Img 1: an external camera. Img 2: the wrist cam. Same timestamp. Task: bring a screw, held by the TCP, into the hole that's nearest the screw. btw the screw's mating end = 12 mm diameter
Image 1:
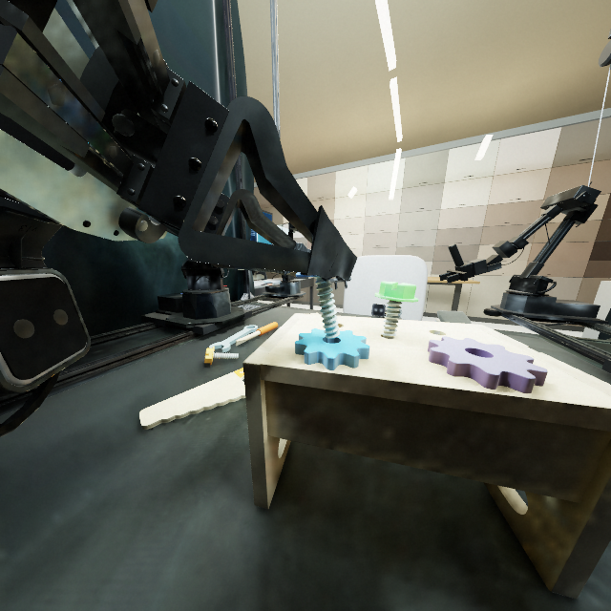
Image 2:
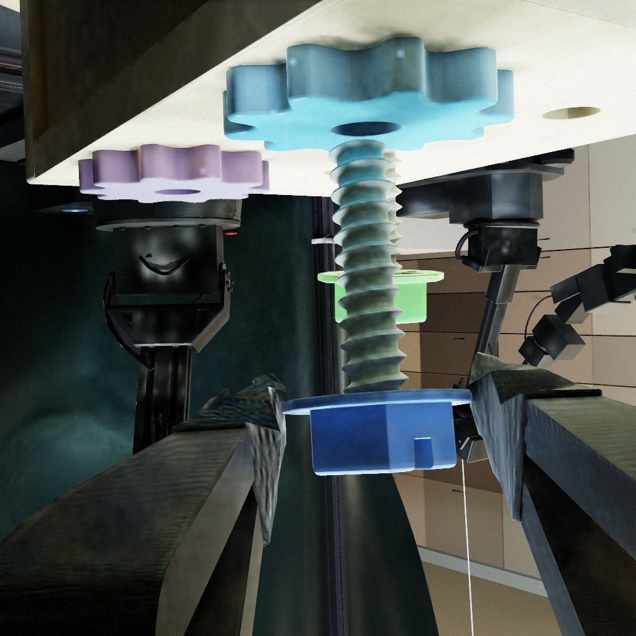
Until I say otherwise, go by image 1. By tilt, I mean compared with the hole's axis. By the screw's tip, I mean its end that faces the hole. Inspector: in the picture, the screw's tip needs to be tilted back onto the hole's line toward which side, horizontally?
Left
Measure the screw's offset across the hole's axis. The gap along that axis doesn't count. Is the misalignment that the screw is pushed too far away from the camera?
No
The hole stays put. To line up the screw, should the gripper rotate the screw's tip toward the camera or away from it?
Rotate the tip 4° toward the camera.
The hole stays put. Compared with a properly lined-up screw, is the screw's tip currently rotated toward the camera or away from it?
The tip is rotated 4° away from the camera.
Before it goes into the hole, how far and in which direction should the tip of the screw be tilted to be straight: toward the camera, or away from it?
4° toward the camera
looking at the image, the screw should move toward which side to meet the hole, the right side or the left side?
the left side
